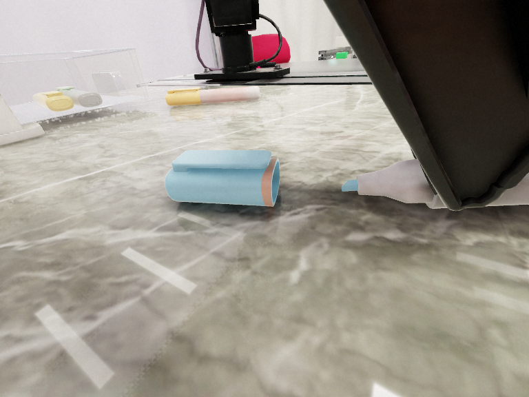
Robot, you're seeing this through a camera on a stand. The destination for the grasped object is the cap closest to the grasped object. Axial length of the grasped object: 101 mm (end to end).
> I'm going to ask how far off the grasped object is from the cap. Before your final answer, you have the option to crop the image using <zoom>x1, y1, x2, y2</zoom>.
<zoom>230, 50, 480, 300</zoom>
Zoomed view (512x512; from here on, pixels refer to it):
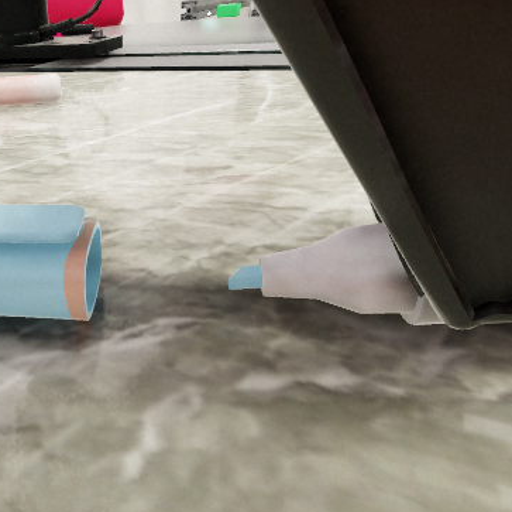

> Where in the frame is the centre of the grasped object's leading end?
(228, 280)

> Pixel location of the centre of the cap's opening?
(94, 268)

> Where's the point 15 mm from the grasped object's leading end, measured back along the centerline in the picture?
(315, 274)

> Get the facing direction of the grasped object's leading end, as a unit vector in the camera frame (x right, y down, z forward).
[-0.95, 0.06, 0.32]

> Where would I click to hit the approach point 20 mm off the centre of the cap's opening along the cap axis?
(198, 271)

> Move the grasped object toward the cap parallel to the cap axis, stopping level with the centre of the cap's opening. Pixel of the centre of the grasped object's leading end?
(95, 276)

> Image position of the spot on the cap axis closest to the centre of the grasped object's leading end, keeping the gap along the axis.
(229, 272)

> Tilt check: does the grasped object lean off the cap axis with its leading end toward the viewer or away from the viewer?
Away

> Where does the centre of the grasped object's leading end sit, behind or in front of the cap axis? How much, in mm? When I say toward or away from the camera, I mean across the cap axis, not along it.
1.6 mm behind

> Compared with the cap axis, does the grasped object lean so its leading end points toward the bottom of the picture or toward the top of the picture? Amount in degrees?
7 degrees down

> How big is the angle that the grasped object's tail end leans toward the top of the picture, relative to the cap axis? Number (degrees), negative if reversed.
7
